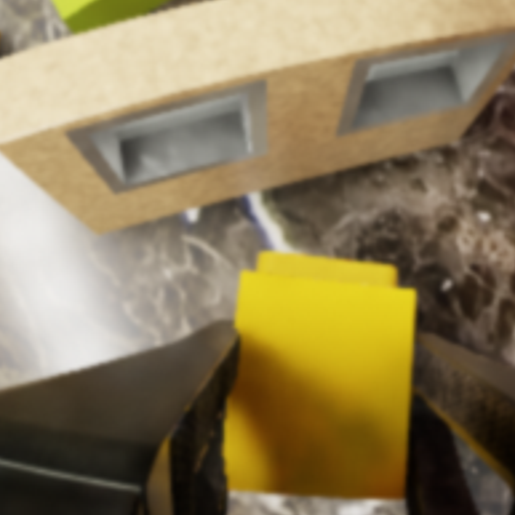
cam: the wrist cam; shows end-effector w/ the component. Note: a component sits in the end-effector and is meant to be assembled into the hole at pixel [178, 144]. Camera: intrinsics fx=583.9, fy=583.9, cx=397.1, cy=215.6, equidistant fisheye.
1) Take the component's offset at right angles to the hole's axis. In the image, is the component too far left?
No
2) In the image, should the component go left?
Yes
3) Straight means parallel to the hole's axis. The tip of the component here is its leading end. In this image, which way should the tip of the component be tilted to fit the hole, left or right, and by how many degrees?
Left, 22.3 degrees
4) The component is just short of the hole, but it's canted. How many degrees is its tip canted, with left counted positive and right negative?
-22.3°
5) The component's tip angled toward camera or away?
away
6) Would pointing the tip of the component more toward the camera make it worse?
No
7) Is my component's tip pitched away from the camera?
Yes.
